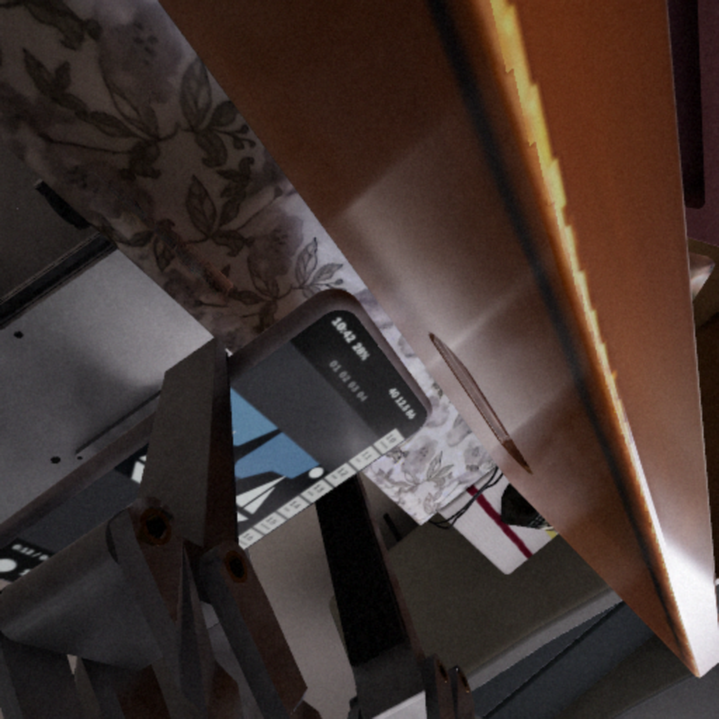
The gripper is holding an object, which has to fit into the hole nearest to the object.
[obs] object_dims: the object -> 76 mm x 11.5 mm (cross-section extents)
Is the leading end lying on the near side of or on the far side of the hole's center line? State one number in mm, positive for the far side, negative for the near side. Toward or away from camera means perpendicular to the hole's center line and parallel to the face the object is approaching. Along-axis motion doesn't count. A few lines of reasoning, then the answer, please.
Leading end at (396, 354), hole at (681, 109)
Gap along the axis ≈ 118.4 mm
Pushed straight in, it lands at (647, 146)
Its miss has a component of 49.6 px to the far side
Scale that way ≈ 2.41 px/mm
Offset = 49.6 / 2.41 = 20.6 mm
Answer: 20.6
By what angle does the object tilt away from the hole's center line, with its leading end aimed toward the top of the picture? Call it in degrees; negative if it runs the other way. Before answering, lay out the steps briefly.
Leading end at (396, 354)
50 mm back along its center line: (287, 430)
If it were straight, that would be at (292, 440)
The difference has a component of 10.3 px toward the top of the picture
At about 2.68 px/mm, that's 10.3 / 2.68 = 3.8 mm
Its tail end leans asin(3.8 / 50) = 4° that way, so its leading end points toward the bottom of the picture
Answer: -4
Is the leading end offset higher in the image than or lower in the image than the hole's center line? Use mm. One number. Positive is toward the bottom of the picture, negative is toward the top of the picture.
2.4
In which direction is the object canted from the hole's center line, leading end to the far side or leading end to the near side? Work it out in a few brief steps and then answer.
If it were straight, the object would be seen about 87° from end-on
It's seen about 90° from end-on
Its tail end leans 90 - 87 = 3° to the far side, so its leading end points to the near side
Answer: Near side
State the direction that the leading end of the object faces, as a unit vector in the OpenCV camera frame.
[0.81, -0.58, -0.08]
